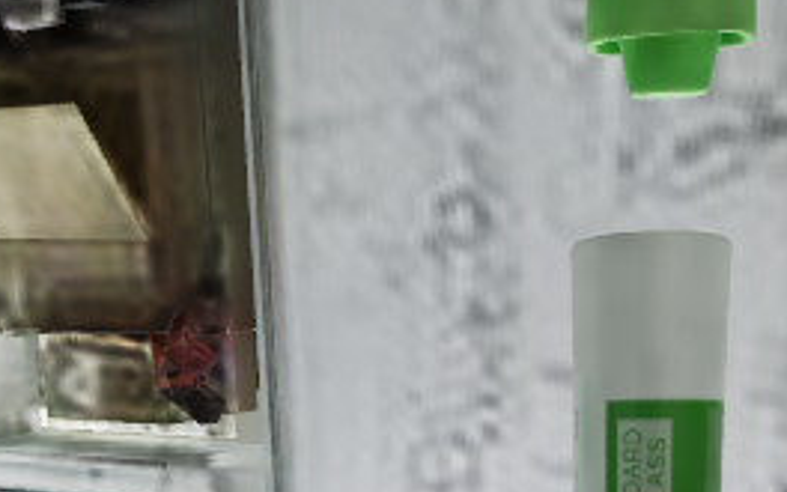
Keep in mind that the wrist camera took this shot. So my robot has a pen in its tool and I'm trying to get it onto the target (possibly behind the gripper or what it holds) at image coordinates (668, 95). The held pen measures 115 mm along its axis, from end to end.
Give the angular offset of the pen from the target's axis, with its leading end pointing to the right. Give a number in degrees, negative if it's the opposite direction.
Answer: 0

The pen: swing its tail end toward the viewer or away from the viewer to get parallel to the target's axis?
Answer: away

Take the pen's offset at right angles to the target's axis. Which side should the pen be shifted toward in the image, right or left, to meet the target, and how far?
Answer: Right, 1.8 mm

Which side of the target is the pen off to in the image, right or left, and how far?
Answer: Left, 1.8 mm

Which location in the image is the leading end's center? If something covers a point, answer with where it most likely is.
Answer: (650, 241)

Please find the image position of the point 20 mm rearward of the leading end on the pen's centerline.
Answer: (647, 417)

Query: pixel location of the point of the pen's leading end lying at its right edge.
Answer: (732, 238)

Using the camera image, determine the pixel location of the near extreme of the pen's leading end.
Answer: (650, 228)

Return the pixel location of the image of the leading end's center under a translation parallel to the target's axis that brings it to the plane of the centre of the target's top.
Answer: (652, 96)

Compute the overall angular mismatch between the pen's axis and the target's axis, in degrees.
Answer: 9 degrees
